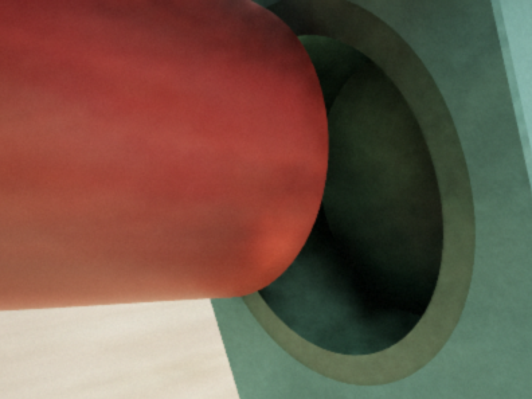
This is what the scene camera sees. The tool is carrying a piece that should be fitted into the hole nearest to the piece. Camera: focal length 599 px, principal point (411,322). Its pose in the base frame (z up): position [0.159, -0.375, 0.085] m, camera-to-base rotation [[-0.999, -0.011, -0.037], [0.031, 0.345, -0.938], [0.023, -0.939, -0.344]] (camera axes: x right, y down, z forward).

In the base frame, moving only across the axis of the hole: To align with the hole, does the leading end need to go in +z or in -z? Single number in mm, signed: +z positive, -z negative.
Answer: -7

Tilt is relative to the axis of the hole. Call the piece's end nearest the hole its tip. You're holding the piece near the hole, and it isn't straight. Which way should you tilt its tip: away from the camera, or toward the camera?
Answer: toward

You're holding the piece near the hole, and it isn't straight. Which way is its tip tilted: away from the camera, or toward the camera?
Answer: away

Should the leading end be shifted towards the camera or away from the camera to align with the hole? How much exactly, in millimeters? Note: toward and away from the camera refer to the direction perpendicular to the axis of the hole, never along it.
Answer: towards, 8 mm

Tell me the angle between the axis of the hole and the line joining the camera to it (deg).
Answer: 46°

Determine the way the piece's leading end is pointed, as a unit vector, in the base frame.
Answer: [-0.55, -0.81, -0.22]

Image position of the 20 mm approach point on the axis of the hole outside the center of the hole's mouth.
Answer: (192,225)

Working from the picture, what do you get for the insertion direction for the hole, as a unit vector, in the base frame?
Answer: [-0.63, -0.78, 0.00]

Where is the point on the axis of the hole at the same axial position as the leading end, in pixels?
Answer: (269,213)

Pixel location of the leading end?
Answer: (222,153)

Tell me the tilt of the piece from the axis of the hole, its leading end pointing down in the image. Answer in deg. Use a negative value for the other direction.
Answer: 12

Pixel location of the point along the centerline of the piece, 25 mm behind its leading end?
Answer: (24,109)

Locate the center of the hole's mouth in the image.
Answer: (317,205)

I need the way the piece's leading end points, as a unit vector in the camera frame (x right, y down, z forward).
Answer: [0.52, -0.07, 0.85]

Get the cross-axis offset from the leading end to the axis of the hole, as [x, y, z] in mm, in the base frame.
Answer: [-7.0, 5.6, -6.9]

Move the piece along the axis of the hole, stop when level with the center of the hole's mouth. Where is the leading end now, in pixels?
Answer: (272,150)

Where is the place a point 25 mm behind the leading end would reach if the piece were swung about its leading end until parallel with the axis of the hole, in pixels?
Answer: (18,165)
